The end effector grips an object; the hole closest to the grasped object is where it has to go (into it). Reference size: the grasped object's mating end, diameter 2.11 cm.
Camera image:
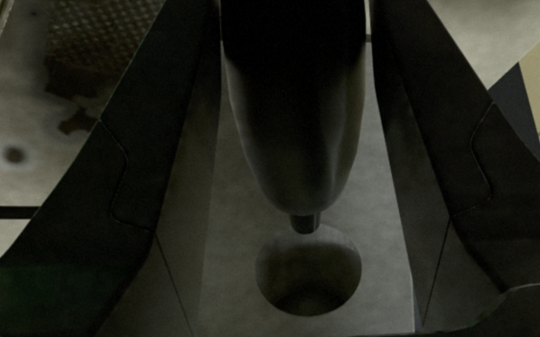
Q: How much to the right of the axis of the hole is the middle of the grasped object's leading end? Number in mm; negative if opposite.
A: 0
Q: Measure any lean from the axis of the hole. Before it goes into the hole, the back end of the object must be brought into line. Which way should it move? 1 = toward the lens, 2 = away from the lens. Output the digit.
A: 2
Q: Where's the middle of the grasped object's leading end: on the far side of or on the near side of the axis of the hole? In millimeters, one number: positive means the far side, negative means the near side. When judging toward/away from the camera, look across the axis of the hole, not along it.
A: 2
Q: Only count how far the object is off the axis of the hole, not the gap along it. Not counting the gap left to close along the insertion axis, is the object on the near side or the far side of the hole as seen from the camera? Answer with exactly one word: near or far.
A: far
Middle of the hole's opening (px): [308, 267]
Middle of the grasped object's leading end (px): [305, 220]
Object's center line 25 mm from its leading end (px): [302, 175]
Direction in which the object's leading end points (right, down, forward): [-0.03, 0.47, 0.88]
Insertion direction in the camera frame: [-0.02, 0.63, 0.78]
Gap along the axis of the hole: 19 mm
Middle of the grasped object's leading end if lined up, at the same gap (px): [306, 227]
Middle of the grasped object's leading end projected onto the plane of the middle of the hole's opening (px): [307, 260]
